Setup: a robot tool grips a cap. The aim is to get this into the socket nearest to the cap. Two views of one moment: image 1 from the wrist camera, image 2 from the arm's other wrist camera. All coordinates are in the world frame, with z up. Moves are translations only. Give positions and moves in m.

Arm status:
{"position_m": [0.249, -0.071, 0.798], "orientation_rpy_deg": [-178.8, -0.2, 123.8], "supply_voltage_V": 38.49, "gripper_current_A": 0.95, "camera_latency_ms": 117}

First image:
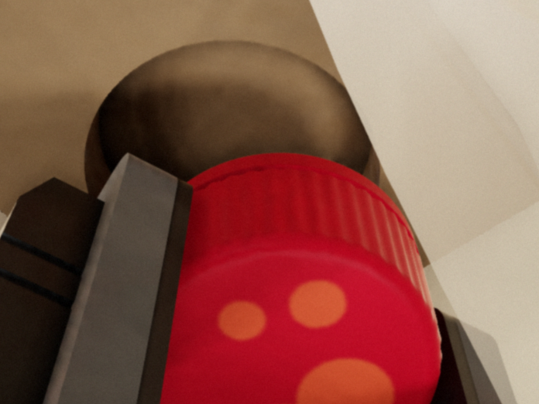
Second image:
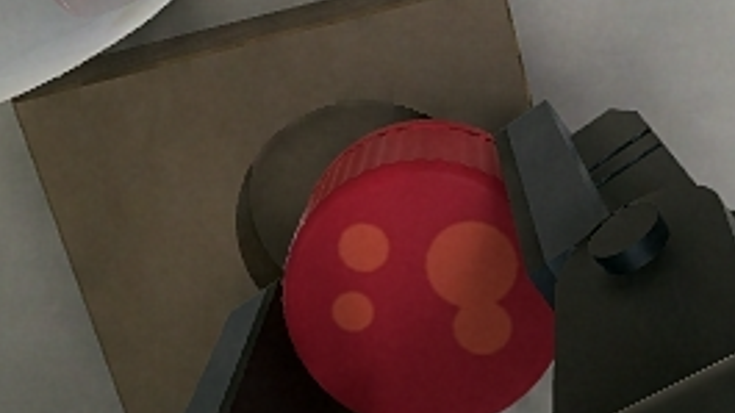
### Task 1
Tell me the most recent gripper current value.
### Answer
0.95 A
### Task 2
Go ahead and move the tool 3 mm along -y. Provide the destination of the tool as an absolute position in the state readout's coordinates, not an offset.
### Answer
[0.249, -0.074, 0.798]
